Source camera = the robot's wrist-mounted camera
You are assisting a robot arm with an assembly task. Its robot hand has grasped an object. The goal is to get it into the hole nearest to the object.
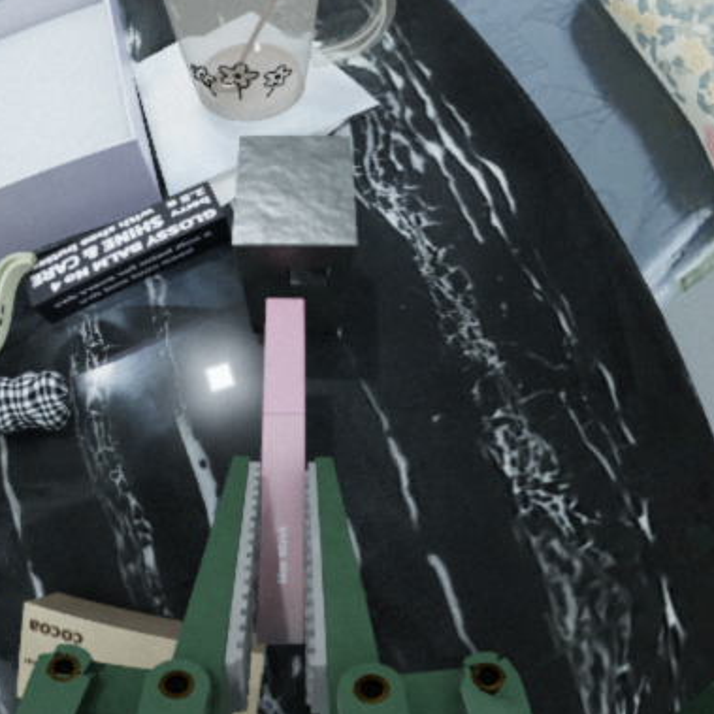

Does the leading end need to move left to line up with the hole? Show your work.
Leading end at (284, 307), hole at (308, 276)
Gap along the axis ≈ 12.5 mm
Pushed straight in, it lands at (285, 275)
Its miss has a component of 22.8 px left
Scale that way ≈ 2.74 px/mm
Offset = 22.8 / 2.74 = 8.3 mm
Final answer: No

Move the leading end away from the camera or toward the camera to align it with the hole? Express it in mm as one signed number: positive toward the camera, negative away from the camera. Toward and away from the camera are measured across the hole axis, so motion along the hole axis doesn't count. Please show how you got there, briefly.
Leading end at (284, 307), hole at (308, 276)
Gap along the axis ≈ 12.5 mm
Pushed straight in, it lands at (285, 275)
Its miss has a component of 0.4 px toward the camera
Scale that way ≈ 1.16 px/mm
Offset = 0.4 / 1.16 = 0.3 mm
Final answer: -0.3

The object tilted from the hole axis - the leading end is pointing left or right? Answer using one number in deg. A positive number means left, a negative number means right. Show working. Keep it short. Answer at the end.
Leading end at (284, 307)
50 mm back along its center line: (283, 443)
If it were straight, that would be at (282, 448)
The difference has a component of 1.5 px right
At about 3.12 px/mm, that's 1.5 / 3.12 = 0.5 mm
Its tail end leans asin(0.5 / 50) = 1° that way, so its leading end points left
Final answer: 1

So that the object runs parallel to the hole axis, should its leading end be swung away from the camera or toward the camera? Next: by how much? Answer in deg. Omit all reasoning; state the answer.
Toward, 10°

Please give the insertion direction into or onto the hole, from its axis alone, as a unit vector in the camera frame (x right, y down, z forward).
[0.02, -0.93, 0.35]

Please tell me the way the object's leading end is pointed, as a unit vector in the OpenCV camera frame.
[0.02, -0.85, 0.52]

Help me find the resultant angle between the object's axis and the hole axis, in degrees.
10°
